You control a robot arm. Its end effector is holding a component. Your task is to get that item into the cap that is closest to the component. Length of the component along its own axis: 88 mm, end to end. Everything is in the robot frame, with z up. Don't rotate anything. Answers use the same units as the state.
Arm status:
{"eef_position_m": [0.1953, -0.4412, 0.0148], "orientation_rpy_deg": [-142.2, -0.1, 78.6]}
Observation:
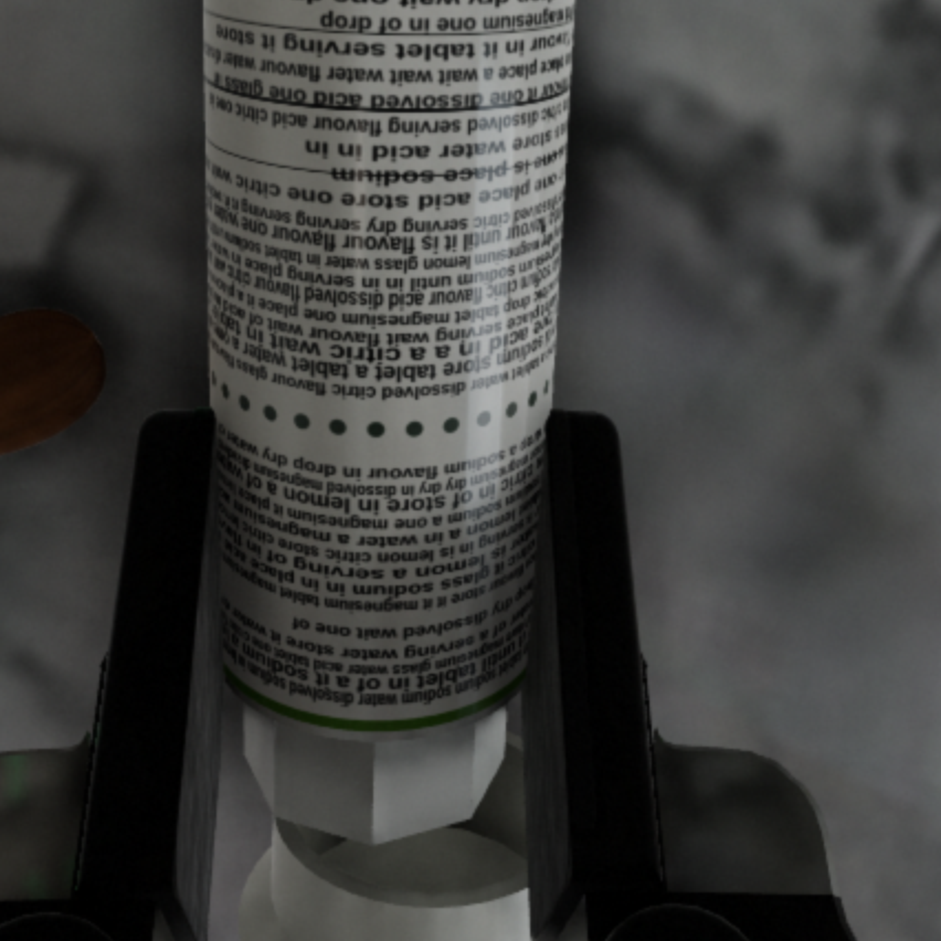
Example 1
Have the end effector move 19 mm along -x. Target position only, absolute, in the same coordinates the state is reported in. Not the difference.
[0.1763, -0.4412, 0.0148]
